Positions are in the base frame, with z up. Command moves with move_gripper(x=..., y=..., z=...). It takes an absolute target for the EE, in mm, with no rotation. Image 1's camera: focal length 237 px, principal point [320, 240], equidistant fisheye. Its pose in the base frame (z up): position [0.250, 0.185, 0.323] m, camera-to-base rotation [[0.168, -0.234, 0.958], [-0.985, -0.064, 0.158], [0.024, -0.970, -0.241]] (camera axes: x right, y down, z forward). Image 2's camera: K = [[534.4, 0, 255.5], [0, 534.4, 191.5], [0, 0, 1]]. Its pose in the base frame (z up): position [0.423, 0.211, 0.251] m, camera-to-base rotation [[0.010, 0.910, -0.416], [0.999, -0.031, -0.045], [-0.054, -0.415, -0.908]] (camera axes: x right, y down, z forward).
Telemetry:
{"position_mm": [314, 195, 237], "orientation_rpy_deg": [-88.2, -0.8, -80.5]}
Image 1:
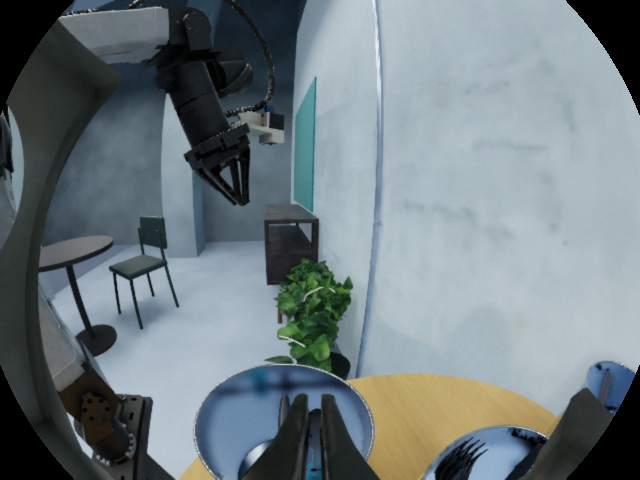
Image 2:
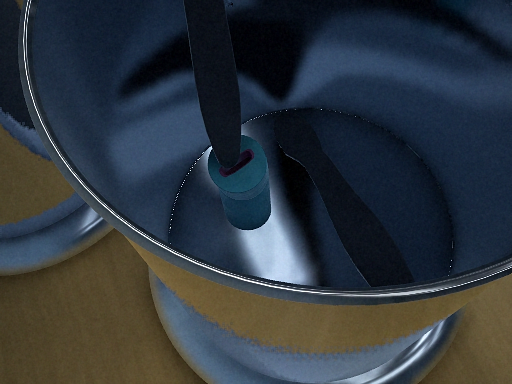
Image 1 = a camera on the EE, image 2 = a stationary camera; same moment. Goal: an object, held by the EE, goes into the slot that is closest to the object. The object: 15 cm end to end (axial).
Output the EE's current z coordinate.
237 mm
